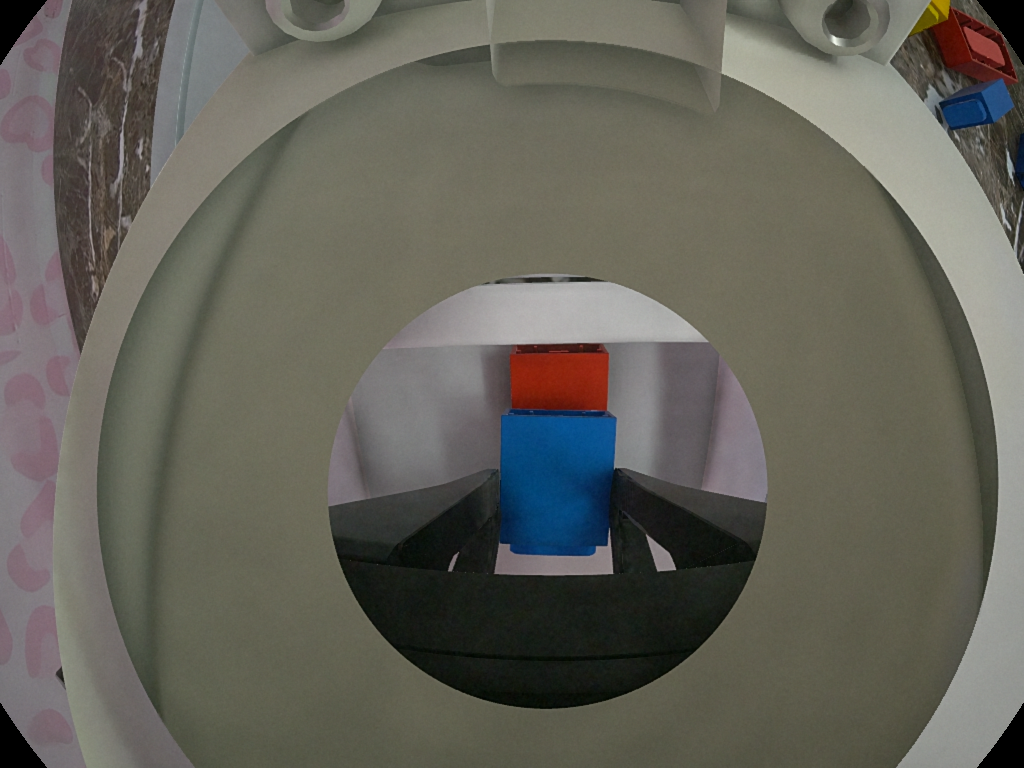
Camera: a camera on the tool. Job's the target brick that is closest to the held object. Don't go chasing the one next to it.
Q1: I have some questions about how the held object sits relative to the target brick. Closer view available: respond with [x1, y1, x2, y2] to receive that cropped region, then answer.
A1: [410, 270, 760, 620]
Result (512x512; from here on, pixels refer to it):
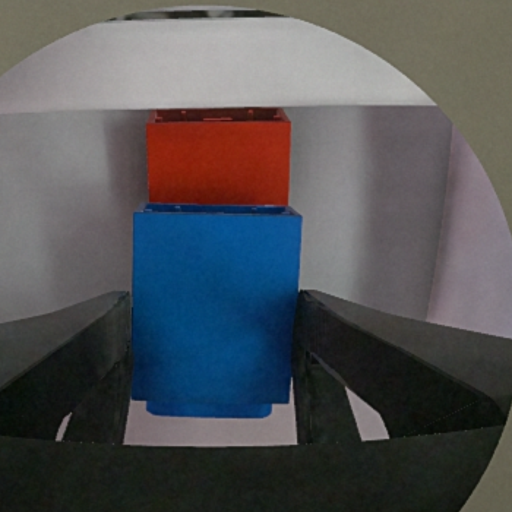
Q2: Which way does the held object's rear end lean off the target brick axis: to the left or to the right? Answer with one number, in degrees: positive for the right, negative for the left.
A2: 1
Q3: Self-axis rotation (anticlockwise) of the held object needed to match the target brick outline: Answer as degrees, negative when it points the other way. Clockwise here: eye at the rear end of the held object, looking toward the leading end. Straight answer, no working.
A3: 2
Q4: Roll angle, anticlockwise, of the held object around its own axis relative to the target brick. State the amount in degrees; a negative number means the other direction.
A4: -2
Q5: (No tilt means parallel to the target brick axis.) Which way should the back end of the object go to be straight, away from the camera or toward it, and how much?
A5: Away from the camera, 14 degrees.
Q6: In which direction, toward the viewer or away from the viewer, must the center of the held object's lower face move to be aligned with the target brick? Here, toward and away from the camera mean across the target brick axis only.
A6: Toward
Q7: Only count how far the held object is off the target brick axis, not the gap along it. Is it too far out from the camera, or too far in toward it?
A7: Too far out from the camera, 15 mm.
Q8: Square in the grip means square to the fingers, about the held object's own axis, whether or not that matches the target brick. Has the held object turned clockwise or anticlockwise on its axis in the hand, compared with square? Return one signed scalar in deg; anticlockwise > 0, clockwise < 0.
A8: -2
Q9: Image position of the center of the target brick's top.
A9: (219, 205)
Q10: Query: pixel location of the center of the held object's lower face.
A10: (212, 292)
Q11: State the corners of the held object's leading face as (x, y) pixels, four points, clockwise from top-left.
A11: (140, 202), (290, 205), (279, 375), (138, 371)
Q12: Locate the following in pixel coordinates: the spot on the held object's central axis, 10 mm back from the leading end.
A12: (213, 305)
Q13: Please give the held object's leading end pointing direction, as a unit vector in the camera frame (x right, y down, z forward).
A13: [0.08, -0.05, 1.00]
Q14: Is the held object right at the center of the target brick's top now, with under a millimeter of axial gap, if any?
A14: No
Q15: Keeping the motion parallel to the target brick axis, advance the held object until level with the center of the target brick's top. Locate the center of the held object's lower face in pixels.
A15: (212, 265)
